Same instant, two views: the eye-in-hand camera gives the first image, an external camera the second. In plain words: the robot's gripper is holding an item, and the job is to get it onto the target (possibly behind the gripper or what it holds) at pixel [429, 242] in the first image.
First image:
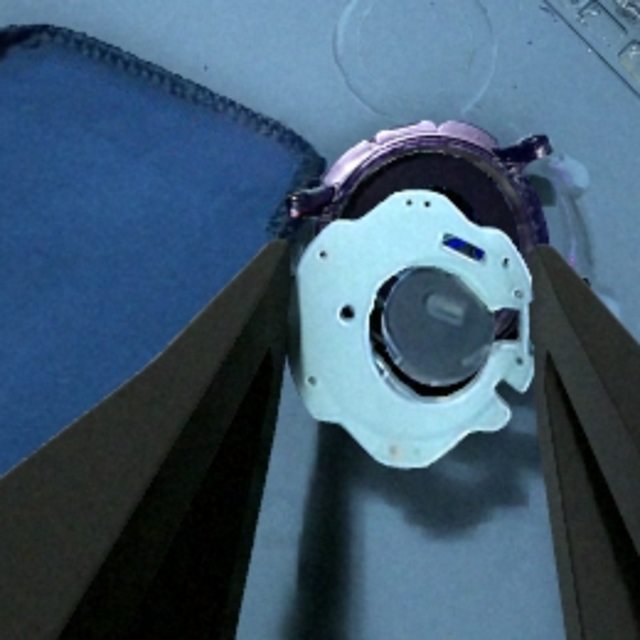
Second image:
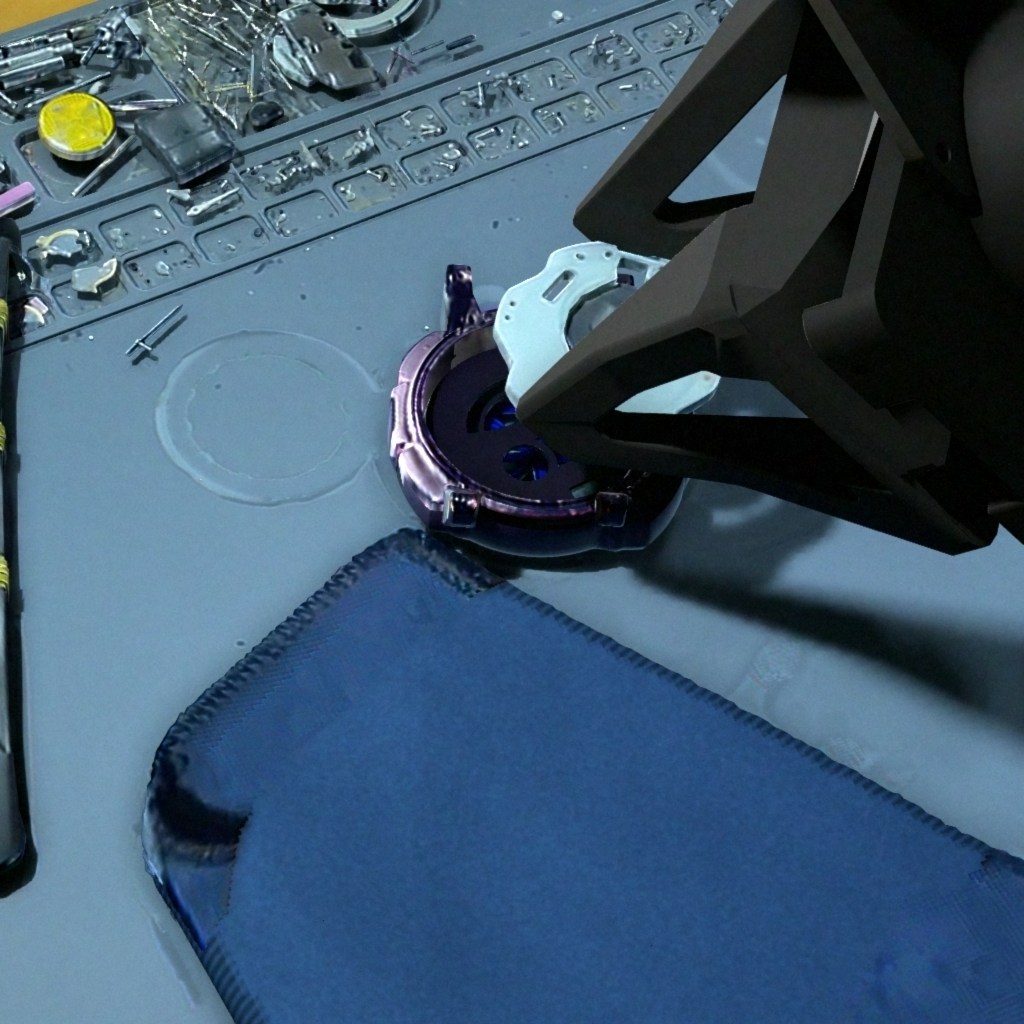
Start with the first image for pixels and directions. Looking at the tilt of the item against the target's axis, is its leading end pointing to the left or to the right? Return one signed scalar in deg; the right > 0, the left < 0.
9
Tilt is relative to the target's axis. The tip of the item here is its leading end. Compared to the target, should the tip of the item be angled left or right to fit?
Left.
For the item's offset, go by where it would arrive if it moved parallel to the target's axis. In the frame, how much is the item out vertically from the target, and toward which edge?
11.4 mm, toward the bottom edge
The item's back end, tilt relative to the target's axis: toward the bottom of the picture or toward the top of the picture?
Down
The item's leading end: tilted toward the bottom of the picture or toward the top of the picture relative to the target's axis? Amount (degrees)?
2 degrees up
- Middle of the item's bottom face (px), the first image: [412, 318]
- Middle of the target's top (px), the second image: [532, 426]
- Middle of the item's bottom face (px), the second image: [607, 350]
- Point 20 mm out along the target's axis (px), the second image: [543, 353]
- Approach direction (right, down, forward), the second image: [-0.09, 0.61, 0.79]
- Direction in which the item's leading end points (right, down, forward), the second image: [-0.09, 0.48, 0.87]
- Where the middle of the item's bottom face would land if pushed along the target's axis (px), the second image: [587, 473]
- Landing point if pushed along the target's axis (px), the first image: [393, 301]
